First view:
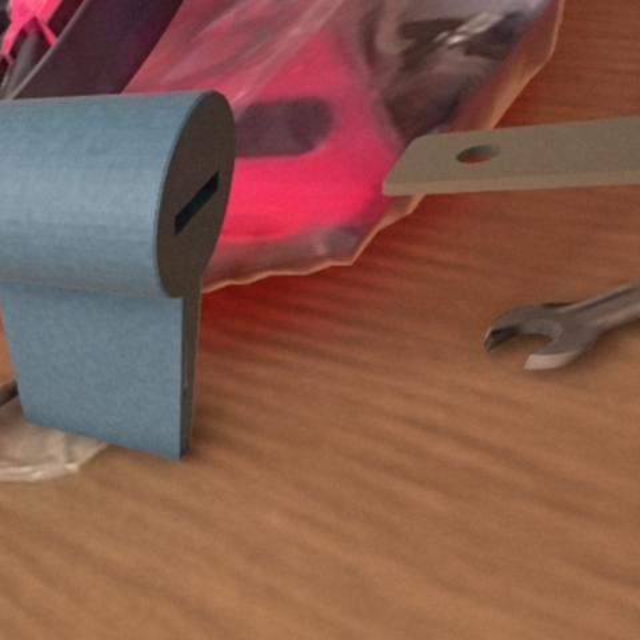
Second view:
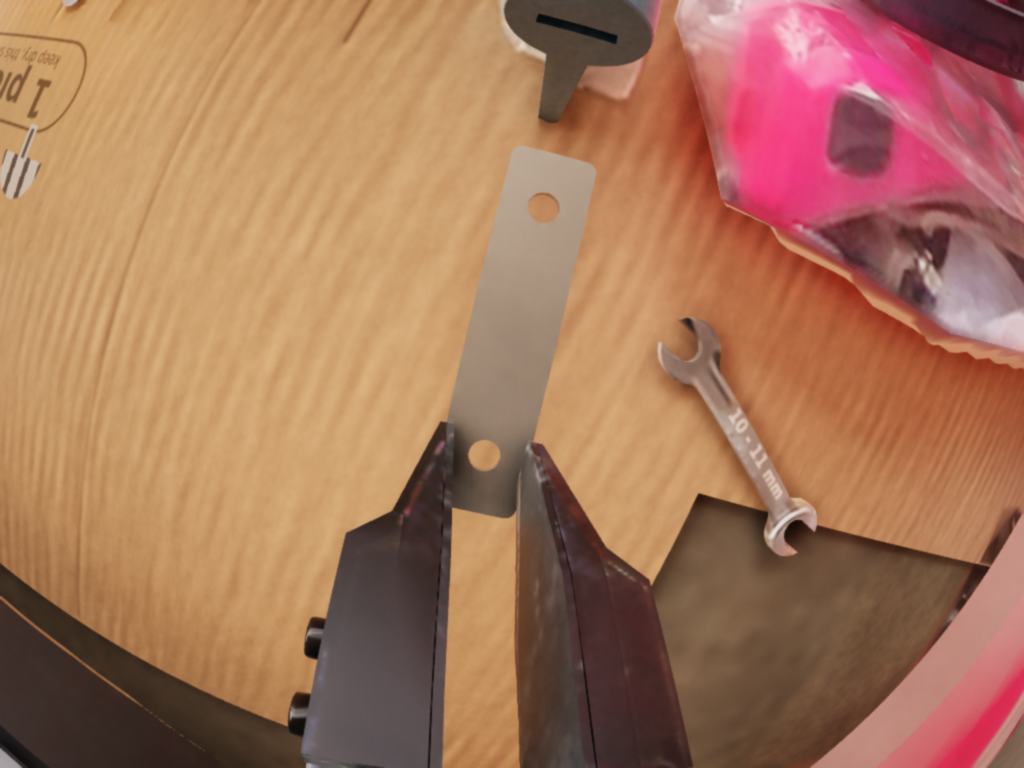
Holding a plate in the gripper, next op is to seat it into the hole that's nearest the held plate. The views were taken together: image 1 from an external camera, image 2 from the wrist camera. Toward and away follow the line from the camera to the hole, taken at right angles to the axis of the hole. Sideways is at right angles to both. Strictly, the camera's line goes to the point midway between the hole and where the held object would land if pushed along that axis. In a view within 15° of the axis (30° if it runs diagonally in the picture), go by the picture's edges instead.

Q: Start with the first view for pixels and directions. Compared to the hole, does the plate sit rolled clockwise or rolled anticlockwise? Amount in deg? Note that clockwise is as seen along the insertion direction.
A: 0°
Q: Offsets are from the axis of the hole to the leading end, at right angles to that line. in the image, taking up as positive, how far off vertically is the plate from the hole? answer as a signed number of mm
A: +5.8 mm
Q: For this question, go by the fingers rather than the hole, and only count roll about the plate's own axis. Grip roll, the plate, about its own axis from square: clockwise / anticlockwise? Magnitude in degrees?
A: 6° anticlockwise
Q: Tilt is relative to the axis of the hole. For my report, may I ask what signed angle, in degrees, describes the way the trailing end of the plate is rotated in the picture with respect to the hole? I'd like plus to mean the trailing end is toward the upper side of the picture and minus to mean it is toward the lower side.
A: +4°
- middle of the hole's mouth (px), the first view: (197, 202)
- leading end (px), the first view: (397, 165)
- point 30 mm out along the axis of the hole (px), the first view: (364, 208)
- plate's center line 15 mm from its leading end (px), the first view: (509, 157)
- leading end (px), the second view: (556, 155)
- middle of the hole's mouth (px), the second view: (577, 28)
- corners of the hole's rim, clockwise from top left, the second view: (536, 13), (619, 36), (615, 44), (535, 21)
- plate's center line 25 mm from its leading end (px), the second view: (525, 281)
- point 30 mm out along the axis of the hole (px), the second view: (544, 147)
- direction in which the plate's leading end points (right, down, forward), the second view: [0.23, -0.97, -0.07]
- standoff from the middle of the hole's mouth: 32.9 mm
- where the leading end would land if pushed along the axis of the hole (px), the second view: (593, 19)
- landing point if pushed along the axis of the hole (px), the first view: (204, 164)
